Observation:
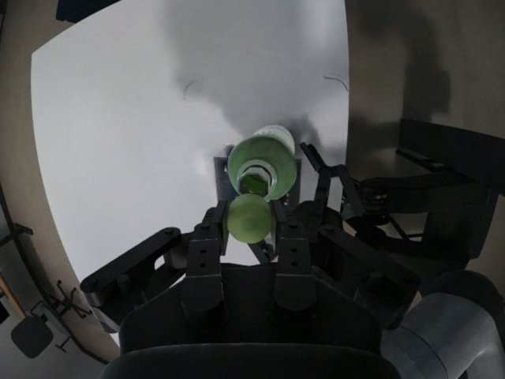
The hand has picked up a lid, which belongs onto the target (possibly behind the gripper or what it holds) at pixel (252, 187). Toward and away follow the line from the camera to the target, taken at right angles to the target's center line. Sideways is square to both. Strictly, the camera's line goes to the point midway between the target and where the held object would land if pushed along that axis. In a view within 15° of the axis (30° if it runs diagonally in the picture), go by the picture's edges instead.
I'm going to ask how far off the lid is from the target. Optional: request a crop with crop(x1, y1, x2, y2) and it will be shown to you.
crop(210, 150, 310, 250)
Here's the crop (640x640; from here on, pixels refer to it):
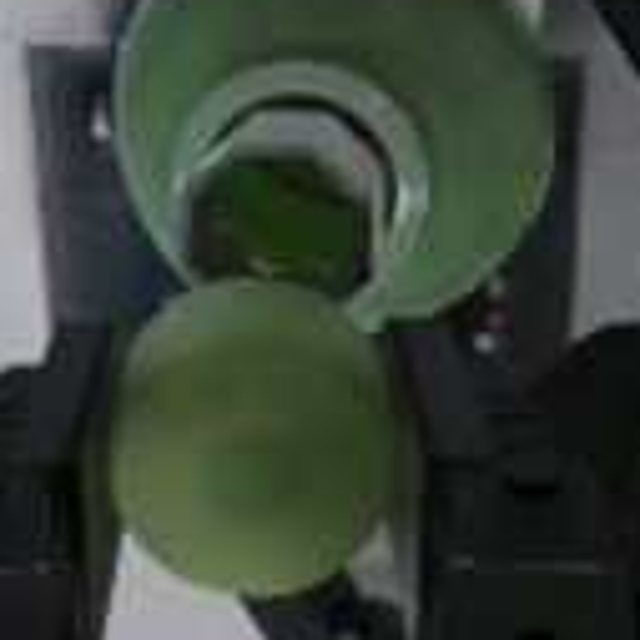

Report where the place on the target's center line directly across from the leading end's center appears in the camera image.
[253, 282]

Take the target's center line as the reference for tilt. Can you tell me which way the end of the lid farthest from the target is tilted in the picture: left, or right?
Right

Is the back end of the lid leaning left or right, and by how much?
Right, 8°

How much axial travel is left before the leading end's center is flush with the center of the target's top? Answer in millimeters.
14 mm

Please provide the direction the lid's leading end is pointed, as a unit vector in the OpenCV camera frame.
[-0.01, -0.29, 0.96]

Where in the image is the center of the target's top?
[274, 238]

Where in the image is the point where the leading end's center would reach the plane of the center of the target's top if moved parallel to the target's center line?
[274, 353]

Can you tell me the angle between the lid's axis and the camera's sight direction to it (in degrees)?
23°

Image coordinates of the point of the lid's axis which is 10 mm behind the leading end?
[252, 443]

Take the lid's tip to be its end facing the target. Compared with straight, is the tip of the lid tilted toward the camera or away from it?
The tip is tilted 6° away from the camera.

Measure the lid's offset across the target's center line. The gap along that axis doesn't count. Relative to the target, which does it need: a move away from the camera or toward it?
toward

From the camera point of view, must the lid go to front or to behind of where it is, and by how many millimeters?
To front, 13 mm

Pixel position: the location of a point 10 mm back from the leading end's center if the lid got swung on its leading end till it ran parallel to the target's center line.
[236, 447]

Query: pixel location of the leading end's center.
[253, 405]

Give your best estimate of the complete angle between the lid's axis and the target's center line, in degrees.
10°
